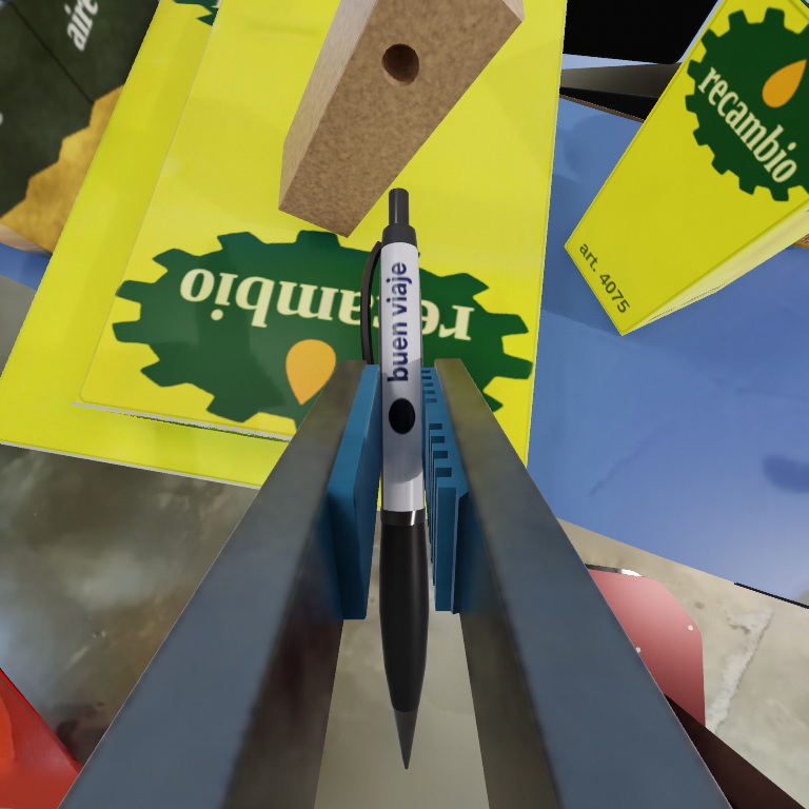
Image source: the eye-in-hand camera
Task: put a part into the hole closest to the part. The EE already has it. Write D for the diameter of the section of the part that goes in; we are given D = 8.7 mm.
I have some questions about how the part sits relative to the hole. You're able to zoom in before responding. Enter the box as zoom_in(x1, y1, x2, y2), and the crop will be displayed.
zoom_in(210, 0, 610, 400)
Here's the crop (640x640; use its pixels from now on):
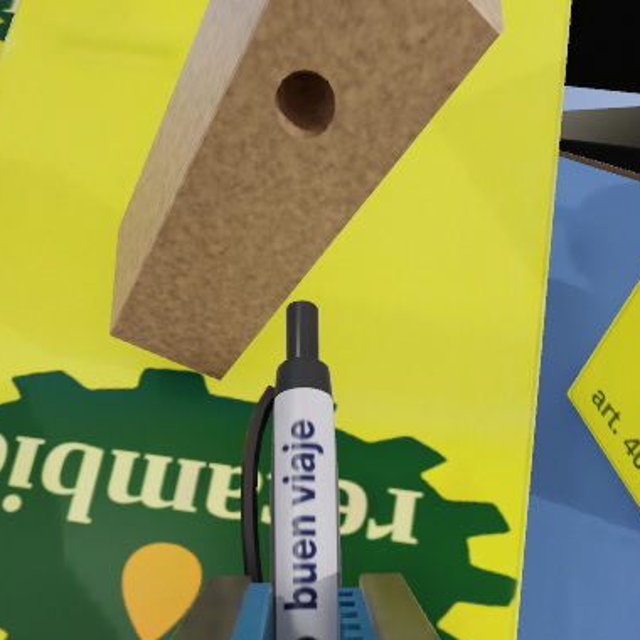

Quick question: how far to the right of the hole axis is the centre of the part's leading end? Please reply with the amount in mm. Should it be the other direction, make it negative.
0

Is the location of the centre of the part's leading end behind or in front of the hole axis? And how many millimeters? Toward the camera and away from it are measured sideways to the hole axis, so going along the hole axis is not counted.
9 mm behind

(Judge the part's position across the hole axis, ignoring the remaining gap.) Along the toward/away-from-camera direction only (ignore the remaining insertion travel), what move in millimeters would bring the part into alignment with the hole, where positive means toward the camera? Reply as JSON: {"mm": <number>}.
{"mm": 9}

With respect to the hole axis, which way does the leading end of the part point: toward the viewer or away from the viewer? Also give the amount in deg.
8 degrees toward

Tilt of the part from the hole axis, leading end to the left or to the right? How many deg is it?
1 degree left

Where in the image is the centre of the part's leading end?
(302, 311)

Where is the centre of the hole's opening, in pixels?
(304, 106)

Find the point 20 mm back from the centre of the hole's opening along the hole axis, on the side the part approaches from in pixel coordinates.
(304, 212)

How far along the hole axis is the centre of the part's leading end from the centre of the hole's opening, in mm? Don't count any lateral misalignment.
29 mm

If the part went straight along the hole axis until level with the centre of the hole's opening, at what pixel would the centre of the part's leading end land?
(302, 165)
